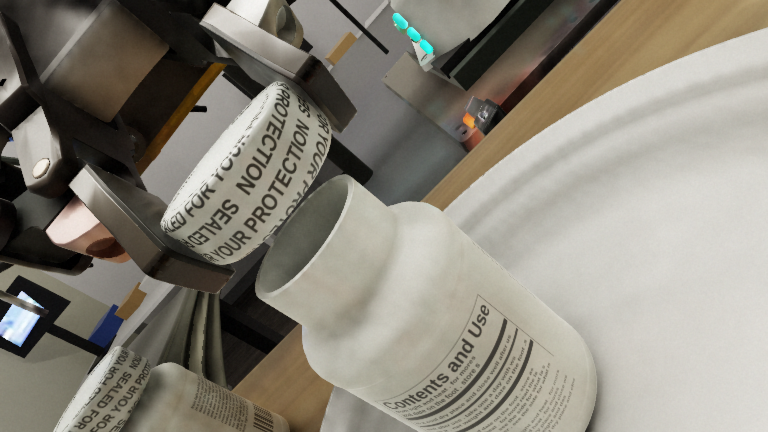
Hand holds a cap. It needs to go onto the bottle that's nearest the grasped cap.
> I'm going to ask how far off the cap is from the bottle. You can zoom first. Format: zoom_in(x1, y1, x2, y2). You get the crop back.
zoom_in(130, 30, 440, 340)
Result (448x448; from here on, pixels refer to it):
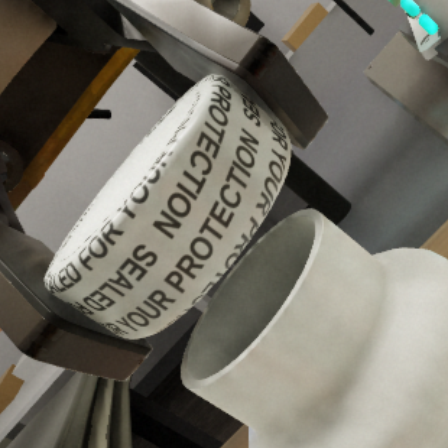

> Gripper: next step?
Move the cap 4 mm toward the bottom of the picture and 8 mm to the near side. Then slide it straight on.

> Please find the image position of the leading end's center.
(211, 236)

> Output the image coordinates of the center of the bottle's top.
(248, 293)

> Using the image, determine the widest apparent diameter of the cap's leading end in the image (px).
257 px

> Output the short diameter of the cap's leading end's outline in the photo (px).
62 px

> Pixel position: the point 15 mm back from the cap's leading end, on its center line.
(129, 174)

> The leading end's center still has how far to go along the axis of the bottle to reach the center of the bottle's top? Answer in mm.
8 mm

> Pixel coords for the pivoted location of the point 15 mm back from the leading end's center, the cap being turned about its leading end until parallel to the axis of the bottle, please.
(128, 175)

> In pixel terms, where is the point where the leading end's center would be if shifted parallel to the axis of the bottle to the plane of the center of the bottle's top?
(250, 265)
